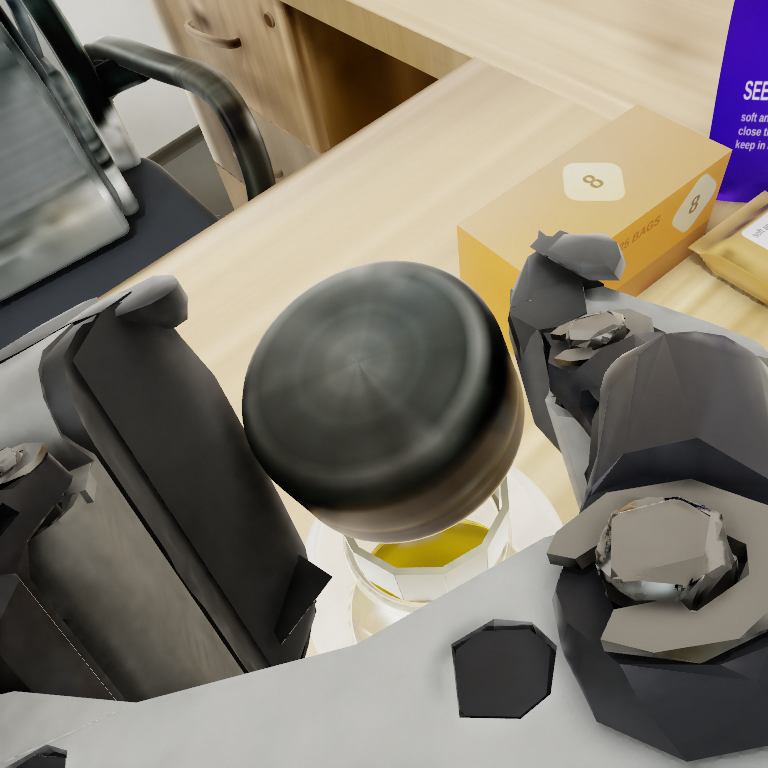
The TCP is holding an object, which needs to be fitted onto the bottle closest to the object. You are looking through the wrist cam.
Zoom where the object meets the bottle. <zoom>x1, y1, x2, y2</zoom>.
<zoom>140, 200, 600, 660</zoom>
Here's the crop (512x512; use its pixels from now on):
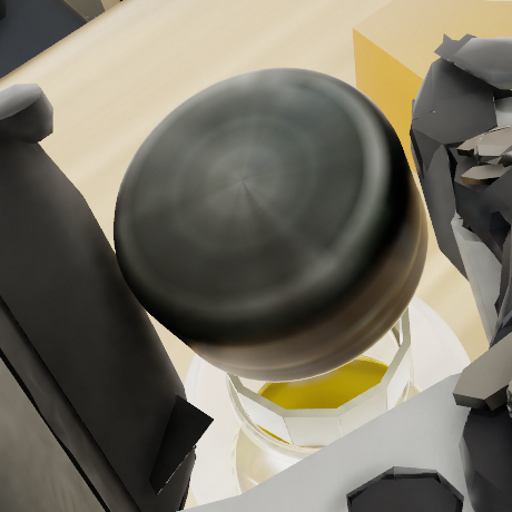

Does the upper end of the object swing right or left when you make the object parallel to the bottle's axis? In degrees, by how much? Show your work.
Bottom at (289, 247)
10 mm back along its center line: (267, 216)
If it were straight, that would be at (281, 210)
The difference has a component of 14.5 px left
At about 7.18 px/mm, that's 14.5 / 7.18 = 2.0 mm
Its upper end leans asin(2.0 / 10) = 12° that way, so its bottom points right
=> 12° right

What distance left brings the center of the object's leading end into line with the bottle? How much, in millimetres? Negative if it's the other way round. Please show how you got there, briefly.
Bottom at (289, 247), bottle at (310, 321)
Gap along the axis ≈ 26.1 mm
Pushed straight on, it lands at (307, 322)
Its miss has a component of 3.3 px left
Scale that way ≈ 5.6 px/mm
Offset = 3.3 / 5.6 = 0.6 mm
=> -0.6

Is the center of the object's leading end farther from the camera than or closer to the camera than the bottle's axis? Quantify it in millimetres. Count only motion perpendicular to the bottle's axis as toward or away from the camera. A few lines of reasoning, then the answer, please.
Bottom at (289, 247), bottle at (310, 321)
Gap along the axis ≈ 26.1 mm
Pushed straight on, it lands at (307, 322)
Its miss has a component of 0.5 px closer to the camera
Scale that way ≈ 5.1 px/mm
Offset = 0.5 / 5.1 = 0.1 mm
=> 0.1 mm closer
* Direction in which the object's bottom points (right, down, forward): [0.33, 0.49, 0.81]
